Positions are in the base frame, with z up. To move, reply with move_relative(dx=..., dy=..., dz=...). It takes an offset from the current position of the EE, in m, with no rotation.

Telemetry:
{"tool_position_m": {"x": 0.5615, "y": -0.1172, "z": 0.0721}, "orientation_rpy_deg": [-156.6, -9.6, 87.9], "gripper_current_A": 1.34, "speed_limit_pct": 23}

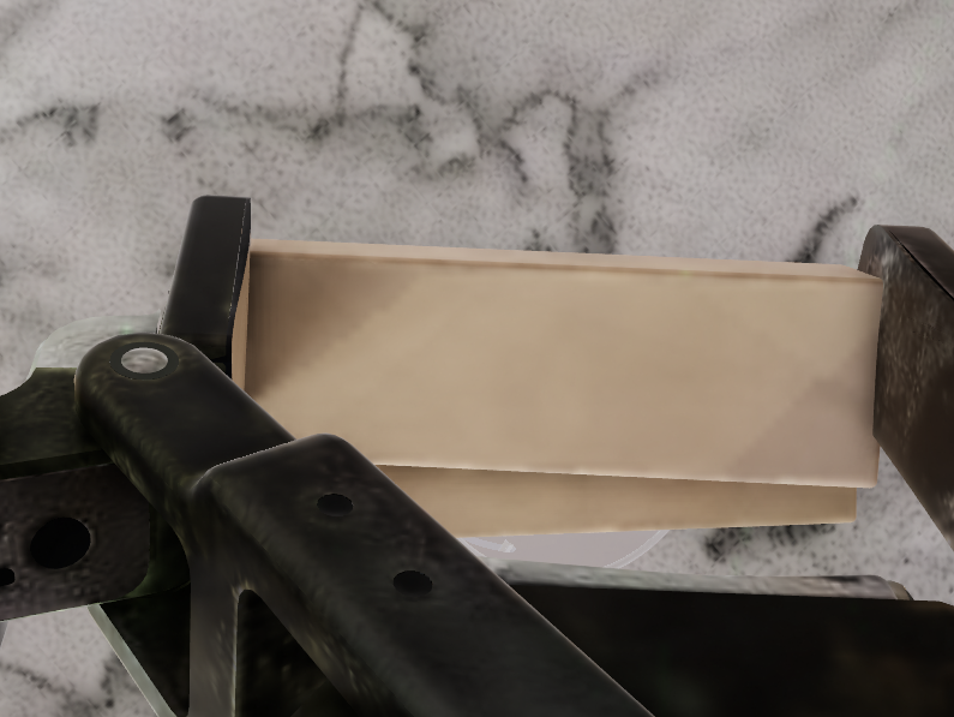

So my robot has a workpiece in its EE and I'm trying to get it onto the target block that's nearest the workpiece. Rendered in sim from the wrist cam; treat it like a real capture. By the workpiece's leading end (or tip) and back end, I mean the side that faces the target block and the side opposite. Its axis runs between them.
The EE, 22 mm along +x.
move_relative(dx=0.0220, dy=0.0000, dz=0.0000)
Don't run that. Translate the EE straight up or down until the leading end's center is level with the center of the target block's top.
move_relative(dx=0.0000, dy=0.0000, dz=-0.0107)
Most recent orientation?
[-156.6, -9.6, 87.9]
